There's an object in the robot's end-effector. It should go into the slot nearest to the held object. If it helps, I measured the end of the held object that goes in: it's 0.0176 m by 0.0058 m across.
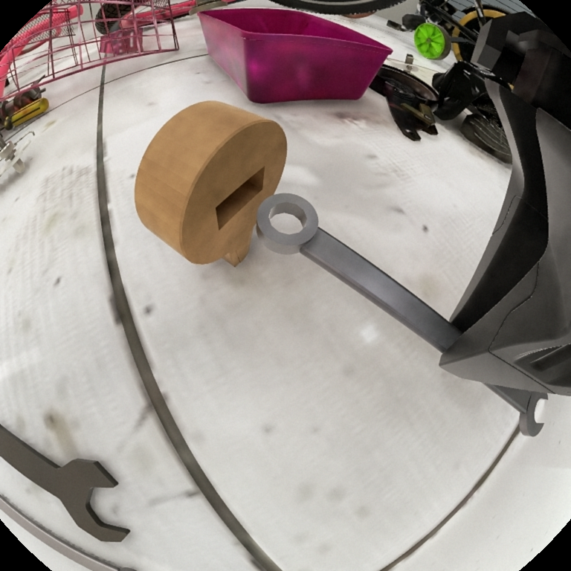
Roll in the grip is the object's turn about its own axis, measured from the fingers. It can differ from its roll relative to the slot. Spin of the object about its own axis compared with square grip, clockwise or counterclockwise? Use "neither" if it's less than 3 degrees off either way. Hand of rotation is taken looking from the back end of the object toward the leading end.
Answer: counterclockwise
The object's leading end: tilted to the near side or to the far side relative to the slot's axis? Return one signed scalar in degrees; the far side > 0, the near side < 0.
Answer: -3
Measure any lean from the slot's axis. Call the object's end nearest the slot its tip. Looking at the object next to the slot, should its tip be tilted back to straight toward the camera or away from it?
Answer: Its tip should be tilted back away from the camera.
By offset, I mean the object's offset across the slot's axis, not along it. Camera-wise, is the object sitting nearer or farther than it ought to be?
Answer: nearer
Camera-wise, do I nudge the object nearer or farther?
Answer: farther
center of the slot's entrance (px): [241, 197]
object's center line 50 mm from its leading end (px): [403, 300]
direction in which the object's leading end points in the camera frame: [-0.83, -0.55, 0.06]
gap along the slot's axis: 8.7 mm
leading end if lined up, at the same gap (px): [263, 210]
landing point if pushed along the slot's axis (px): [239, 194]
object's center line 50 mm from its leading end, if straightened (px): [405, 302]
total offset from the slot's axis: 2.5 mm
